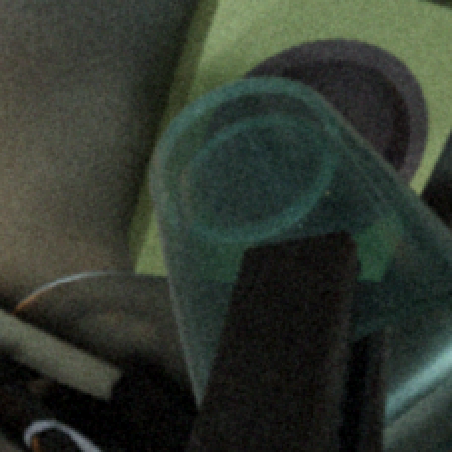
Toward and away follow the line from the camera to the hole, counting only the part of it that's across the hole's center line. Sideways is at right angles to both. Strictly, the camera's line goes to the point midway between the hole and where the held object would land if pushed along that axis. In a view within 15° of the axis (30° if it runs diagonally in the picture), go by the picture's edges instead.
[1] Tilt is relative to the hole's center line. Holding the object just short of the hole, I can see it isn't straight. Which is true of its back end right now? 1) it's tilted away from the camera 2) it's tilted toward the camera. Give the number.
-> 1

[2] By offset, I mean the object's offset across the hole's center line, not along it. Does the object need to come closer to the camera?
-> No.

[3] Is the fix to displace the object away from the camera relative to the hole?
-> Yes

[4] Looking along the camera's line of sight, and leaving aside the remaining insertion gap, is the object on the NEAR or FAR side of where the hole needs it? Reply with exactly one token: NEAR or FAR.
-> NEAR

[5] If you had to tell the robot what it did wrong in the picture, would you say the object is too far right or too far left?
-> I'd say it's too far left.

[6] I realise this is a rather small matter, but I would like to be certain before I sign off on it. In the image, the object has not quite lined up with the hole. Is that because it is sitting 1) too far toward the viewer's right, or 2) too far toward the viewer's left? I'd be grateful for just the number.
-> 2
